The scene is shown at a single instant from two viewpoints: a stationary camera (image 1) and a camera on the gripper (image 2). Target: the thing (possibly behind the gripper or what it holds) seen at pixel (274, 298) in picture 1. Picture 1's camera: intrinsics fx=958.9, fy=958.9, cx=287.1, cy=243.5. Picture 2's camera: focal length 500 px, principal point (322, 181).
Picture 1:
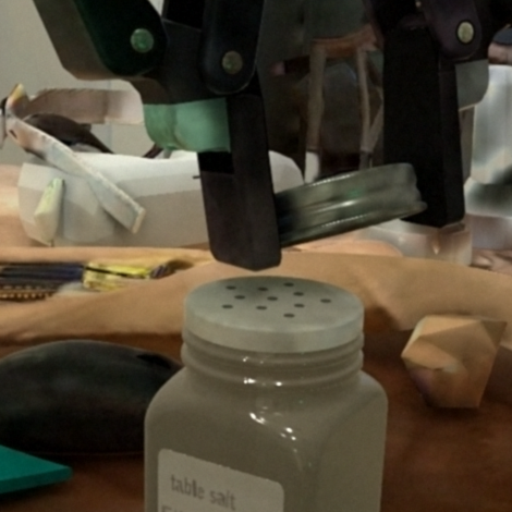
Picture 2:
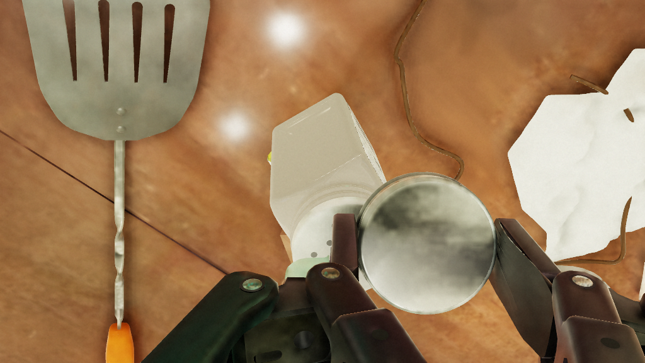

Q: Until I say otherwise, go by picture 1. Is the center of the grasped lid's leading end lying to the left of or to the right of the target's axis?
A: right
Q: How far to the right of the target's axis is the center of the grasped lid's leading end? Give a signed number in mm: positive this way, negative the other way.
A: 13.0
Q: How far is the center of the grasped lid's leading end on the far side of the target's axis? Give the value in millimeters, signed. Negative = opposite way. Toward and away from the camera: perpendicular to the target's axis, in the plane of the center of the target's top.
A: 21.5
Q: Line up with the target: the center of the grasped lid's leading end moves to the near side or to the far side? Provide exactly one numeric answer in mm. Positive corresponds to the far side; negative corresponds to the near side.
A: -21.5
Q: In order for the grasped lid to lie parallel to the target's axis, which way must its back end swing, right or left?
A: right
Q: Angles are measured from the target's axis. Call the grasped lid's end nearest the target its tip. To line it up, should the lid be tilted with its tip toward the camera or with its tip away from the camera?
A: Tilt it 16° with its tip away from the camera.
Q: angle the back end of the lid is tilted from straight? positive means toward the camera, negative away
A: -16°
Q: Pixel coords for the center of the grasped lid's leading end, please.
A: (335, 233)
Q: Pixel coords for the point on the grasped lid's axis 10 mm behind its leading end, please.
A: (324, 192)
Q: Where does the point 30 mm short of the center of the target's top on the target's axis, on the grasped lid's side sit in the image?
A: (280, 161)
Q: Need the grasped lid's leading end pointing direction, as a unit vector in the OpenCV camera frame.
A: [0.25, 0.97, -0.03]
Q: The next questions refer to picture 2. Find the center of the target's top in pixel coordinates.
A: (347, 252)
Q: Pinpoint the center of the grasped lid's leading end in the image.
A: (421, 239)
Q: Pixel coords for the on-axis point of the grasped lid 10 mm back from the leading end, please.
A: (427, 246)
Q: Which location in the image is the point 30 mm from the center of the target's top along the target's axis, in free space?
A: (360, 310)
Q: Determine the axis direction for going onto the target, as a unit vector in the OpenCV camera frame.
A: [-0.09, -0.45, 0.89]
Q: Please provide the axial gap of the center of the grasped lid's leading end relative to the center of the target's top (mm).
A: 10.2 mm
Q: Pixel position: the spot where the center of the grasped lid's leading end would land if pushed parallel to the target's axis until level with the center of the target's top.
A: (413, 223)
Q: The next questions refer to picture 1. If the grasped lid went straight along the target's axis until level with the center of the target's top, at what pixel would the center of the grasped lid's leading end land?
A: (333, 274)
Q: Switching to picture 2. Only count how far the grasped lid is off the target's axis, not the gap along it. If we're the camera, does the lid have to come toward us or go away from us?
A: away from us
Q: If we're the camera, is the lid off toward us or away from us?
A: toward us
